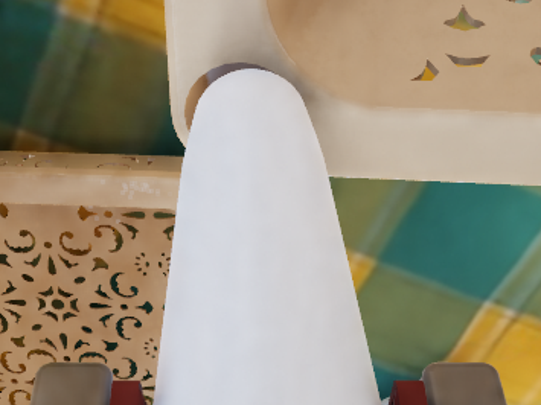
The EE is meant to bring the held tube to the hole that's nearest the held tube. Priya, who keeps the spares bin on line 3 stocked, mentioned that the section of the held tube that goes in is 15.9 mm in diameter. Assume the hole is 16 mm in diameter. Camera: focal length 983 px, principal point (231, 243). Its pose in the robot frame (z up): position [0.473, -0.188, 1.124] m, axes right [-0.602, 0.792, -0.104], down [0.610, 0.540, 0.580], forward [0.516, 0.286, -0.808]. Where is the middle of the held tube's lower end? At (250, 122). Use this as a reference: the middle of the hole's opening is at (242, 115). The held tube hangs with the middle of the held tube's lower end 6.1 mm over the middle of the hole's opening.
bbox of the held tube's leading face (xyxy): [193, 67, 307, 175]
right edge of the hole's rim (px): (300, 127)
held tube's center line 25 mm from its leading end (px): (255, 203)
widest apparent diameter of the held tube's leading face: 115 px
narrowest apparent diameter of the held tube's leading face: 107 px
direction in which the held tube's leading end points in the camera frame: [0.00, -0.46, 0.89]
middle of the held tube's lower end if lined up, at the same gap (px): (238, 137)
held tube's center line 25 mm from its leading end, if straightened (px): (230, 229)
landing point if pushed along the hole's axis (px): (254, 101)

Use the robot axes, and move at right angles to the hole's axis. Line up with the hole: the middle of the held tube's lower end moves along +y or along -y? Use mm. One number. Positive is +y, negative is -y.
0

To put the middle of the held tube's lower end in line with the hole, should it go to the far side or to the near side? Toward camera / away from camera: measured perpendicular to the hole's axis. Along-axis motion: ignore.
far side

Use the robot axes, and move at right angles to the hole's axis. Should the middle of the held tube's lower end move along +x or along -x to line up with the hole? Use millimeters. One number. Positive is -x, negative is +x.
-3

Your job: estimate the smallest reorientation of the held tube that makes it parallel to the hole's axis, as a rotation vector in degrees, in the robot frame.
[0, 10, 0]

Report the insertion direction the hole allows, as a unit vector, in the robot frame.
[0.00, 0.00, -1.00]

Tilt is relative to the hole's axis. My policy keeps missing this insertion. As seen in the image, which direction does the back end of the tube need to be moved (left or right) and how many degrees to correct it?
Left, 5 degrees

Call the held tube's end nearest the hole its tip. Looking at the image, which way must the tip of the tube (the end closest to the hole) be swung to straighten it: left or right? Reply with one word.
right

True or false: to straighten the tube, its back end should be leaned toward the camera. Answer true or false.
false

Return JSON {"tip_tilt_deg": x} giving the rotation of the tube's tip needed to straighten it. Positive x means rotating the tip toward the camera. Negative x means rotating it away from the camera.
{"tip_tilt_deg": 9}
